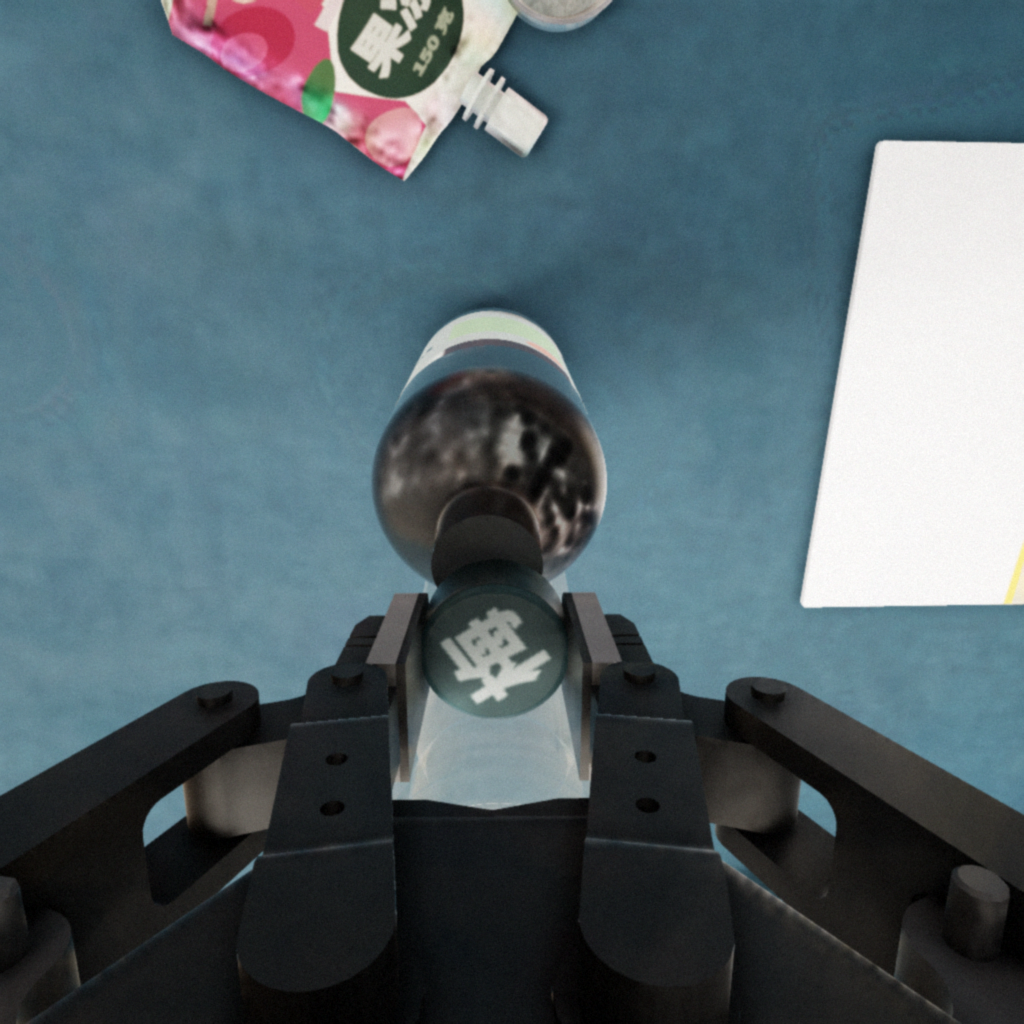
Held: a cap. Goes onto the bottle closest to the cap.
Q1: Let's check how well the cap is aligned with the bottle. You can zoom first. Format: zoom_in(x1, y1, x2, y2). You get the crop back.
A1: zoom_in(390, 450, 710, 770)
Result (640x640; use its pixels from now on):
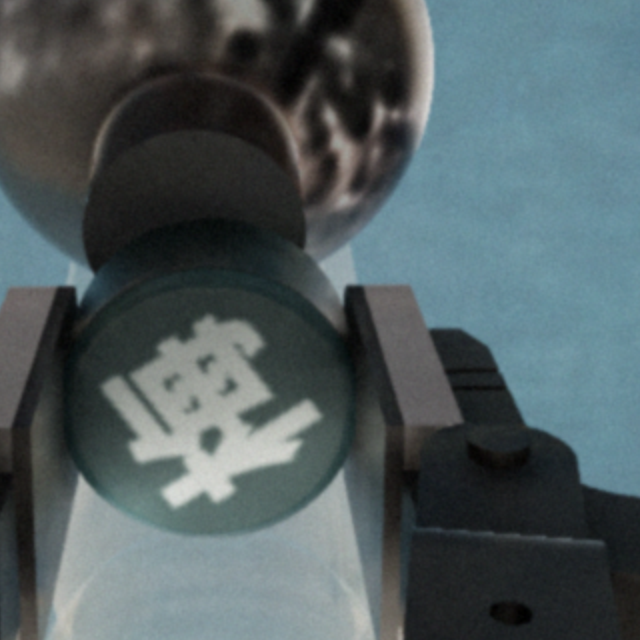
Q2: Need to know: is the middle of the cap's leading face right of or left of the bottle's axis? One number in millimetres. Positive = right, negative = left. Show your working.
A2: Leading end at (210, 346), bottle at (194, 233)
Gap along the axis ≈ 4.3 mm
Pushed straight on, it lands at (210, 326)
Its miss has a component of 16.8 px right
Scale that way ≈ 9.19 px/mm
Offset = 16.8 / 9.19 = 1.8 mm
=> +1.8
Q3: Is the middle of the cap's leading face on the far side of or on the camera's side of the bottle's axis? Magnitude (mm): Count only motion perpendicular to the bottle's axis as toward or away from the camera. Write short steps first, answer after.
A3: Leading end at (210, 346), bottle at (194, 233)
Gap along the axis ≈ 4.3 mm
Pushed straight on, it lands at (210, 326)
Its miss has a component of 93.0 px away from the camera
Scale that way ≈ 8.12 px/mm
Offset = 93.0 / 8.12 = 11.5 mm
=> 11.5 mm to the far side
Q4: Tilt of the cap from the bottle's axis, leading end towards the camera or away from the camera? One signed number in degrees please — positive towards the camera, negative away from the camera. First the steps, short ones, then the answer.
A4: If it were straight, the cap would be seen about 31° from end-on
It's seen about 26° from end-on
Its back end leans 31 - 26 = 5° towards the camera, so its leading end points away from the camera
=> -5
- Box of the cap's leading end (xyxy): [72, 217, 348, 469]
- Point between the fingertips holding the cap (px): (211, 395)
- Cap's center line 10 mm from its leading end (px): (210, 389)
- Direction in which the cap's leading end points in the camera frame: [-0.01, -0.29, 0.96]
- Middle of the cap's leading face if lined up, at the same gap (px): (194, 251)
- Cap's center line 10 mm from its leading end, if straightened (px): (211, 398)
